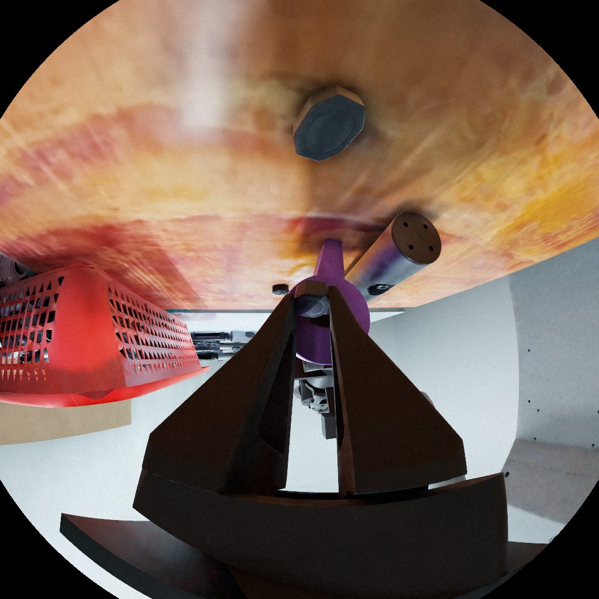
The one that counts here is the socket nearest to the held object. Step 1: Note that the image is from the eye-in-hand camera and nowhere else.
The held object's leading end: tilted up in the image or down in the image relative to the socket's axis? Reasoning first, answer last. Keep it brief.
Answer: Leading end at (308, 310)
20 mm back along its center line: (315, 290)
If it were straight, that would be at (316, 301)
The difference has a component of 11.1 px up in the image
At about 2.6 px/mm, that's 11.1 / 2.6 = 4.3 mm
Its tail end leans asin(4.3 / 20) = 12° that way, so its leading end points down in the image
Answer: down
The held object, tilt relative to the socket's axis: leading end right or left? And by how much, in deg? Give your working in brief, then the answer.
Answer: Leading end at (308, 310)
20 mm back along its center line: (315, 290)
If it were straight, that would be at (316, 301)
The difference has a component of 0.7 px left
At about 2.63 px/mm, that's 0.7 / 2.63 = 0.3 mm
Its tail end leans asin(0.3 / 20) = 1° that way, so its leading end points right
Answer: right, 1°
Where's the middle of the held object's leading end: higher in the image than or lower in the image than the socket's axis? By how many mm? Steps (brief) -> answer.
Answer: Leading end at (308, 310), socket at (327, 318)
Gap along the axis ≈ 3.9 mm
Pushed straight in, it lands at (307, 312)
Its miss has a component of 5.8 px up in the image
Scale that way ≈ 2.1 px/mm
Offset = 5.8 / 2.1 = 2.8 mm
Answer: higher, 2.8 mm
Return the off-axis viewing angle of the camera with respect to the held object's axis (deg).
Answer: 23°
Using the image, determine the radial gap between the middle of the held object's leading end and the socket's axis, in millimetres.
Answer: 9.8 mm
